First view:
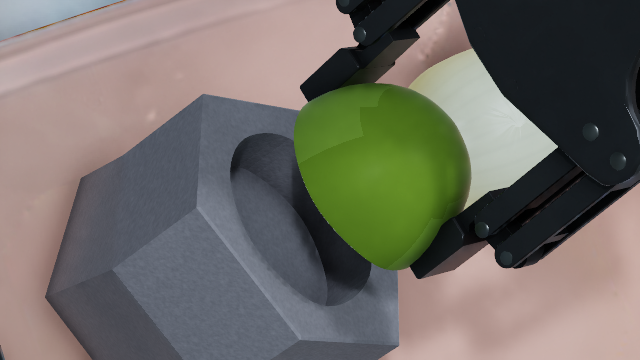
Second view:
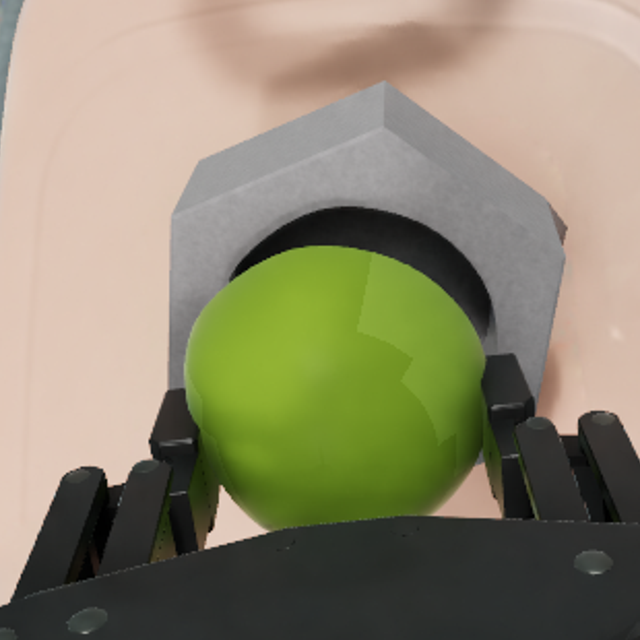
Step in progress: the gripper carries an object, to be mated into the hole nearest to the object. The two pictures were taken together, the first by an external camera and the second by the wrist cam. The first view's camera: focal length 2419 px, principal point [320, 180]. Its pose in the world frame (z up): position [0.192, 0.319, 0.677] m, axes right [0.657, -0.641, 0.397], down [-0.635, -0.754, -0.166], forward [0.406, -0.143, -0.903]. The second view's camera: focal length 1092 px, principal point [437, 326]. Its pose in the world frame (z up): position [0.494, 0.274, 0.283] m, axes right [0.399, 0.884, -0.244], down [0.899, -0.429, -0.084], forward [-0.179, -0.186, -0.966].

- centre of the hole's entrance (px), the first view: [303, 219]
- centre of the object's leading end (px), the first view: [366, 184]
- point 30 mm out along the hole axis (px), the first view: [381, 163]
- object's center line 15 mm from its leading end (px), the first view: [405, 155]
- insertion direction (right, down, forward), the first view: [-0.70, 0.50, 0.50]
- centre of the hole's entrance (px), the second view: [360, 339]
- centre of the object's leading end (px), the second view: [339, 389]
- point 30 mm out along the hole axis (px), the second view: [355, 418]
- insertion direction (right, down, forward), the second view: [-0.03, -0.45, 0.89]
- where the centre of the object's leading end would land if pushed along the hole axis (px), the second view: [345, 327]
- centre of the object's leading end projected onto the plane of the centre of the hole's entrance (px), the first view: [302, 228]

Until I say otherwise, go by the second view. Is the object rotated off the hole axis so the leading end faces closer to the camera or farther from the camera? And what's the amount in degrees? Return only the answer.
1 deg farther

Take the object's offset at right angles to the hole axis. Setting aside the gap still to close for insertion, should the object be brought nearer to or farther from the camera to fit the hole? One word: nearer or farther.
farther

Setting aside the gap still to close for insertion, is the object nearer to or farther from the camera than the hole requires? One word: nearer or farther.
nearer
